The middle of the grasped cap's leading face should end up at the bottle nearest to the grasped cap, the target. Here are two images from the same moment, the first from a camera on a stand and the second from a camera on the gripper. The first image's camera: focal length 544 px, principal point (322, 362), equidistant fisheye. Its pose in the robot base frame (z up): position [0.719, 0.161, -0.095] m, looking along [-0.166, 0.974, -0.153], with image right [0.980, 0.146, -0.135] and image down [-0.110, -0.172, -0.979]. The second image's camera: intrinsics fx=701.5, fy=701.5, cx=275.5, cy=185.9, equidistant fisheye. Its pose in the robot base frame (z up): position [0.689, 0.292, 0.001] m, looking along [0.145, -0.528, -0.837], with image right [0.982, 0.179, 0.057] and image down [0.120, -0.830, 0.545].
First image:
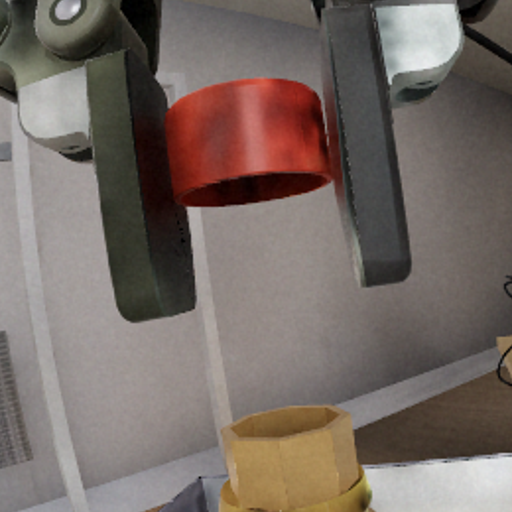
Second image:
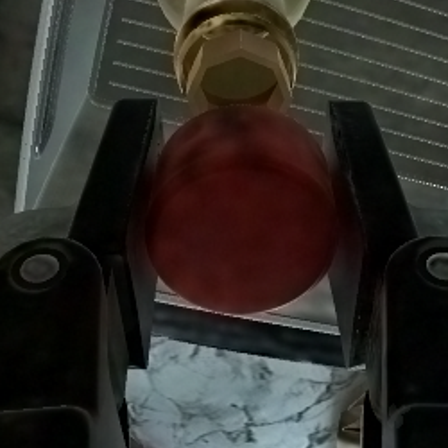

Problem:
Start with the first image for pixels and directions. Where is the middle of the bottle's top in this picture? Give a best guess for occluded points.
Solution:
(284, 421)
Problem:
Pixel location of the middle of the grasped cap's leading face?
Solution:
(253, 190)
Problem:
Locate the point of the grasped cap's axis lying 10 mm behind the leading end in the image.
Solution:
(245, 128)
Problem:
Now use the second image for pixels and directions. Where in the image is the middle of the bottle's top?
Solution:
(238, 98)
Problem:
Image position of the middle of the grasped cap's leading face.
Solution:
(242, 184)
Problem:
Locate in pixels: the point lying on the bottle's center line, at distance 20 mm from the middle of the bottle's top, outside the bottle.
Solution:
(239, 153)
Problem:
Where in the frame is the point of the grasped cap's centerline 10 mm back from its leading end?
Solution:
(243, 227)
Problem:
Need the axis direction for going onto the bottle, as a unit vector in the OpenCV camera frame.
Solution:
[-0.06, -0.54, 0.84]
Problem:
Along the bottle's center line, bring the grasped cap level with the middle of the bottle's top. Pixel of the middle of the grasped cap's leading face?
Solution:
(239, 80)
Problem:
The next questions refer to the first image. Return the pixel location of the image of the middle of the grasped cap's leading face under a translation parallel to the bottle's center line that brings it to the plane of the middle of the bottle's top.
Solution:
(286, 415)
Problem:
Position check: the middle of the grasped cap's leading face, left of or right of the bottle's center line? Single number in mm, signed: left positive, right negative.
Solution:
-0.5
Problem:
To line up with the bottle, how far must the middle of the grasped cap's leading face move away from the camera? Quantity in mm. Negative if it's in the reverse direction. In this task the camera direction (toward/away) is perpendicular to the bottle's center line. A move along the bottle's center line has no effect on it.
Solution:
-3.6
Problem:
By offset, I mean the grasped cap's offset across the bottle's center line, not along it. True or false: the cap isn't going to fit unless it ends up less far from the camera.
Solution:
True
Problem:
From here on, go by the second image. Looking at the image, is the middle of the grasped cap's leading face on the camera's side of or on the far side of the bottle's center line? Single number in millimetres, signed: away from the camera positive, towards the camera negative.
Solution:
-3.7
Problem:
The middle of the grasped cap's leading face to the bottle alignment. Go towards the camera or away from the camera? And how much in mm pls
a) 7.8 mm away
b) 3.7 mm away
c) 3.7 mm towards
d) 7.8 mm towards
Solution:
b
